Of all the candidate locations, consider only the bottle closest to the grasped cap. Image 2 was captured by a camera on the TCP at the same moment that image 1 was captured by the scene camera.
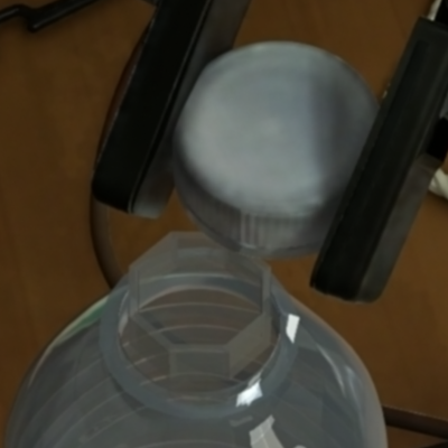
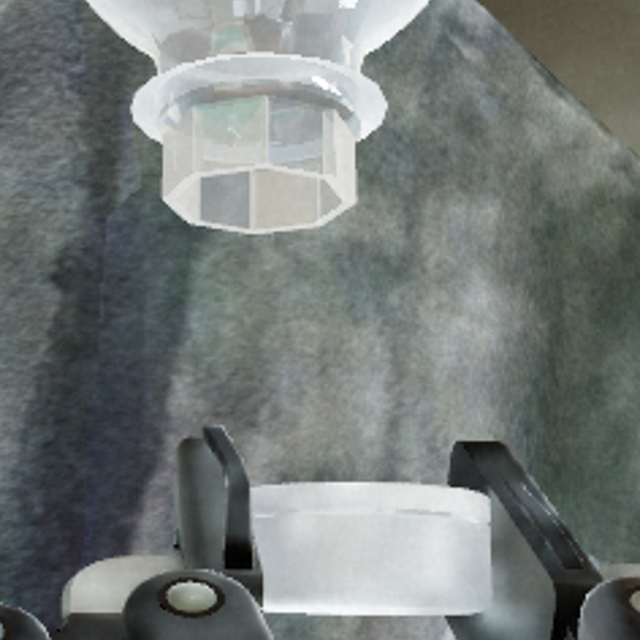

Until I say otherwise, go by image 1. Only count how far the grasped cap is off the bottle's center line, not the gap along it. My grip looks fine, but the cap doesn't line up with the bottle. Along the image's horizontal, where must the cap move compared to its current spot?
To the left of it.
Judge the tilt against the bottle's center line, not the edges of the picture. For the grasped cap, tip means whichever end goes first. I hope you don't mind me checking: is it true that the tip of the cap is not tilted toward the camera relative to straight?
Yes
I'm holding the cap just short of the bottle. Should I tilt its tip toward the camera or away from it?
Toward the camera.
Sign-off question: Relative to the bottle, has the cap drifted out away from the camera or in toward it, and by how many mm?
In toward the camera, 2.5 mm
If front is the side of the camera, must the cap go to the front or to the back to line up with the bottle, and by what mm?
To the back, 2.5 mm.
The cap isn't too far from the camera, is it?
No, it isn't.
